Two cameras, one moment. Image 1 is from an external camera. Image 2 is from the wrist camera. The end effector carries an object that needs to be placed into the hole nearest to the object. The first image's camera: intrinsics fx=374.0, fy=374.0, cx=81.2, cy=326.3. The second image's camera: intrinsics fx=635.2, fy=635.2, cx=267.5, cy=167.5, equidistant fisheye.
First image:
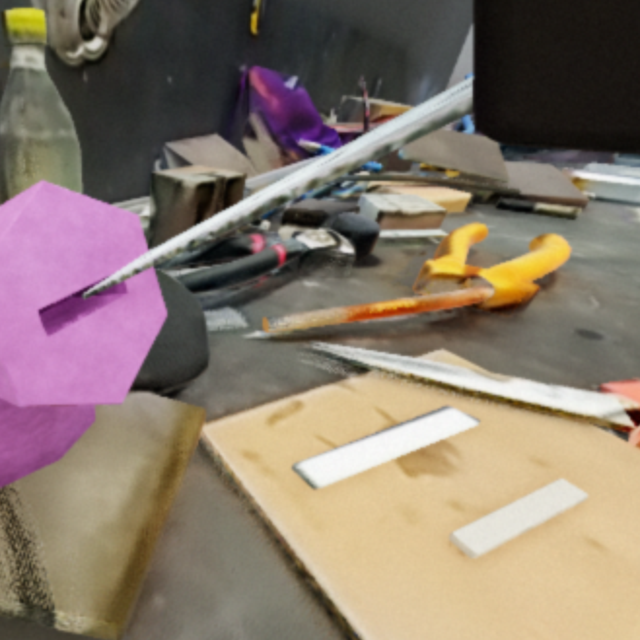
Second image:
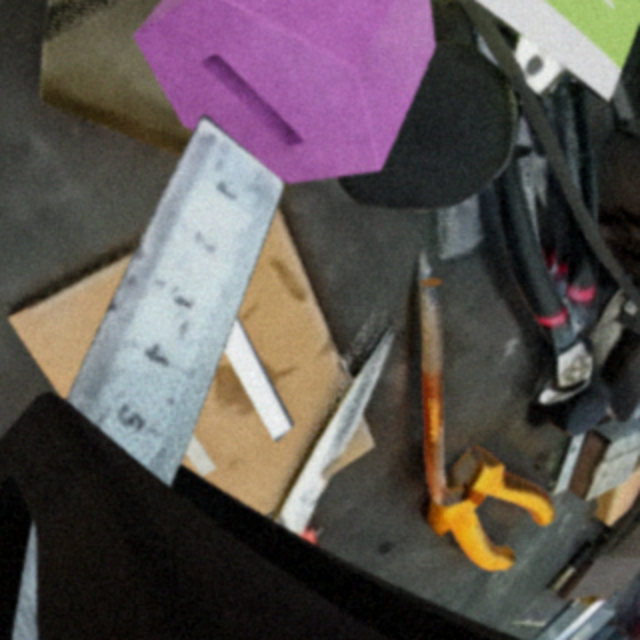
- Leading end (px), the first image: (115, 275)
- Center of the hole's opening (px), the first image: (86, 301)
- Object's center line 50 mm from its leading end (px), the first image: (453, 101)
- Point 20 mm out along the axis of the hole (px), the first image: (151, 297)
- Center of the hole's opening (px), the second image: (253, 102)
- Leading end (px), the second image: (246, 147)
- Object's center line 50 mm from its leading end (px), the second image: (132, 415)
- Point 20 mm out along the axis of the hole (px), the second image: (201, 186)
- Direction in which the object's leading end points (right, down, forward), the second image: [0.29, -0.74, 0.60]
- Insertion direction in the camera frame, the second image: [0.44, -0.78, 0.45]
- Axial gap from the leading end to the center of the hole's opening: 10.9 mm
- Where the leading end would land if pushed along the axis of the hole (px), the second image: (273, 102)
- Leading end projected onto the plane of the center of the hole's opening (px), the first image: (84, 279)
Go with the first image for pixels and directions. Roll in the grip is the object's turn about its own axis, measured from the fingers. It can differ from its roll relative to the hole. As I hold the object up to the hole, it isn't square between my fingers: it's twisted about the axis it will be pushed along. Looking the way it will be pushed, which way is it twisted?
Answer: Counterclockwise
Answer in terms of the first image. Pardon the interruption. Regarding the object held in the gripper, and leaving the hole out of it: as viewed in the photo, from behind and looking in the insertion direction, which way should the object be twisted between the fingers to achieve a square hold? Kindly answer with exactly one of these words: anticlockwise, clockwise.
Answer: clockwise
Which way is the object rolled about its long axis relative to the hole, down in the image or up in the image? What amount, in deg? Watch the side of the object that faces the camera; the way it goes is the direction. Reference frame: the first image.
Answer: Down, 6°
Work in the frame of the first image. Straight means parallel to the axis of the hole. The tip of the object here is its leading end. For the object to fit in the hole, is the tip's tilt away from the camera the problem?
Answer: Yes
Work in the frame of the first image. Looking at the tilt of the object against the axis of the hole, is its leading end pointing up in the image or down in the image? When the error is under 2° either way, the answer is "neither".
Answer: Down
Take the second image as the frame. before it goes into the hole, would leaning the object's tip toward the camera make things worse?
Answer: no
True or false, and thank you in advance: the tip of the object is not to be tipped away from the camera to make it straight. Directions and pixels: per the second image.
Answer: True
